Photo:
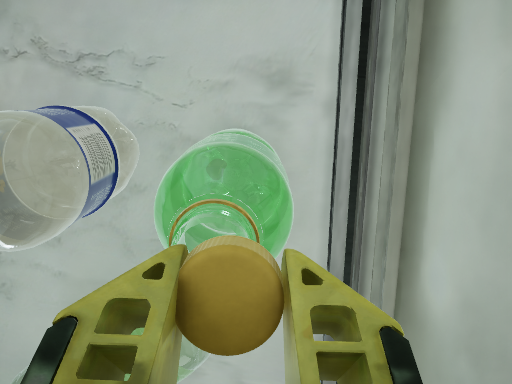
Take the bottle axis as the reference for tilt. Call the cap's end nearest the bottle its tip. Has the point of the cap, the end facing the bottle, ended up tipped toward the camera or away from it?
Away from it
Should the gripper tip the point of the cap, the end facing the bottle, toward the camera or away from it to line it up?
Toward the camera
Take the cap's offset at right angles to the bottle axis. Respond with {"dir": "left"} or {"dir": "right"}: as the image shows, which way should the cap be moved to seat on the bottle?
{"dir": "left"}
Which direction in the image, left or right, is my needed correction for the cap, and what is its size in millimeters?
Left, 7.5 mm
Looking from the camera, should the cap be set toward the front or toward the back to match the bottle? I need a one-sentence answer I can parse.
It should be set toward the front.
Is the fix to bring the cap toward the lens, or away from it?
Toward the lens, 3.3 mm.
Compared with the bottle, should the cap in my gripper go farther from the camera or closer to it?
It should go closer to the camera.
